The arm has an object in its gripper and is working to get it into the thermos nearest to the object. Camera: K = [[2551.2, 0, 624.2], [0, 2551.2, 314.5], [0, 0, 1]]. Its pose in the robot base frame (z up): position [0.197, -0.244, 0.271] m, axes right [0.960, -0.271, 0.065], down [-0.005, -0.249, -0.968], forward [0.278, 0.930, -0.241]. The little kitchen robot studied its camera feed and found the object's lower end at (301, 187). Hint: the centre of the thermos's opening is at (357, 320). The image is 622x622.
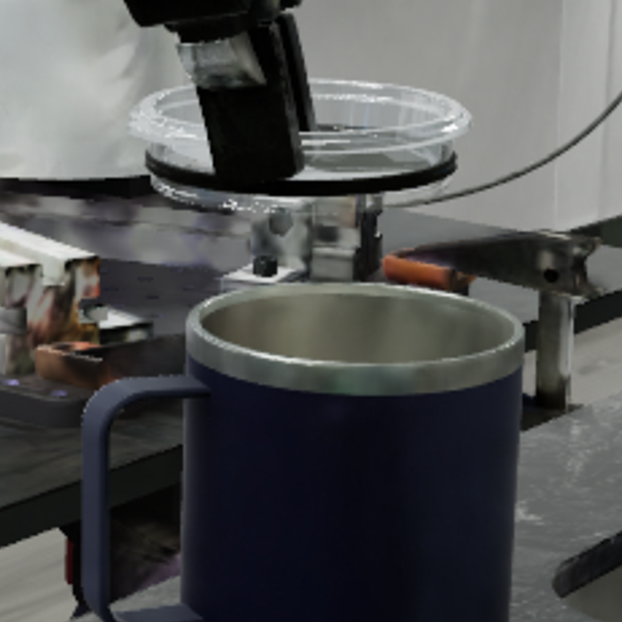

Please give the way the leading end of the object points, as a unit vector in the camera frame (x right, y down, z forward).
[-0.03, 0.97, 0.25]
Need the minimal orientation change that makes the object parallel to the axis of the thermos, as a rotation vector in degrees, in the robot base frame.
[0, 2, 0]
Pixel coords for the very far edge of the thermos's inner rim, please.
(357, 283)
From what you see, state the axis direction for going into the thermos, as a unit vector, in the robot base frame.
[0.00, 0.00, -1.00]
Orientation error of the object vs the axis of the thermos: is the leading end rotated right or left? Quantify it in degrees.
2° right
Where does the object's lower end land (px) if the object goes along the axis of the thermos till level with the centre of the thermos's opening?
(297, 306)
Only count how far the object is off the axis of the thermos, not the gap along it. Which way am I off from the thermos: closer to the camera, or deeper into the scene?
Deeper into the scene.
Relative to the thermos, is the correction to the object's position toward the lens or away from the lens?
Toward the lens
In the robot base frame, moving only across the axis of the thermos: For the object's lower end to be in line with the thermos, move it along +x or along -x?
+x
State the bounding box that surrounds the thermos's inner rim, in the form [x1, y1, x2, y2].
[198, 283, 512, 362]
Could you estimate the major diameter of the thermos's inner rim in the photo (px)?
315
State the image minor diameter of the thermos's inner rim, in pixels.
78
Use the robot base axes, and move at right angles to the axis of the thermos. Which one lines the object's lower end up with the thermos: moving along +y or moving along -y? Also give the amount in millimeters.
Unclear from this view: somewhere between 20.0 mm -y and 10.0 mm -y. A closer look or another angle would help.
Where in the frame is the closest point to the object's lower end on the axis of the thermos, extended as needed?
(362, 199)
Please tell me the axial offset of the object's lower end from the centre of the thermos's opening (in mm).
32.9
